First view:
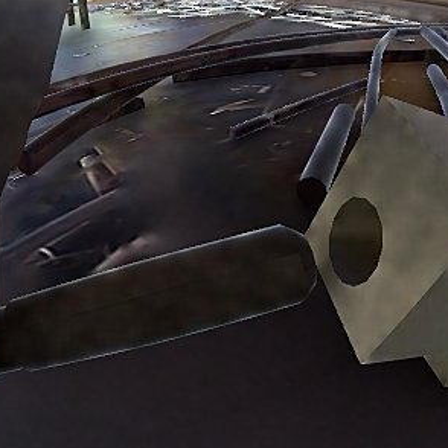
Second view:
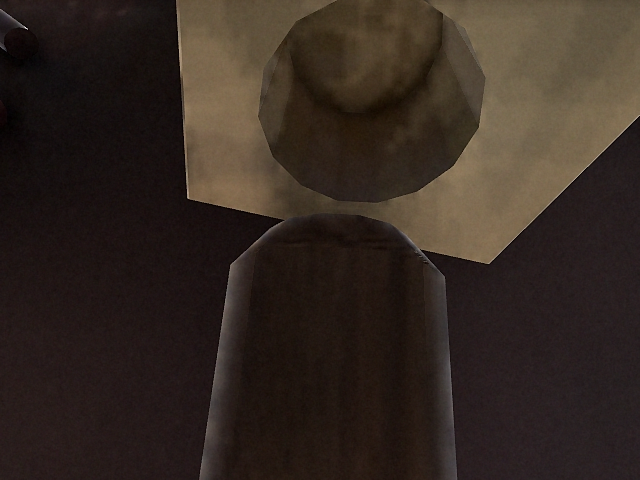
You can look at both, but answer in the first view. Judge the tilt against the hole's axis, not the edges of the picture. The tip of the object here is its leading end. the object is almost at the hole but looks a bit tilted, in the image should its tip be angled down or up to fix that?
its tip should be angled down.
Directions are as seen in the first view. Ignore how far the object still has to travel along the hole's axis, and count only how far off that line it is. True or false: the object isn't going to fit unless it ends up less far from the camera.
True
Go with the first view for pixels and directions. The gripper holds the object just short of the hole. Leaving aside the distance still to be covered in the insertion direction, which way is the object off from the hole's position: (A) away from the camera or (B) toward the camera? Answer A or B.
A
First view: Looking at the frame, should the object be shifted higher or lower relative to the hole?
Higher
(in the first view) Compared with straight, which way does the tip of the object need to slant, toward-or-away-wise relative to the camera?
Away from the camera
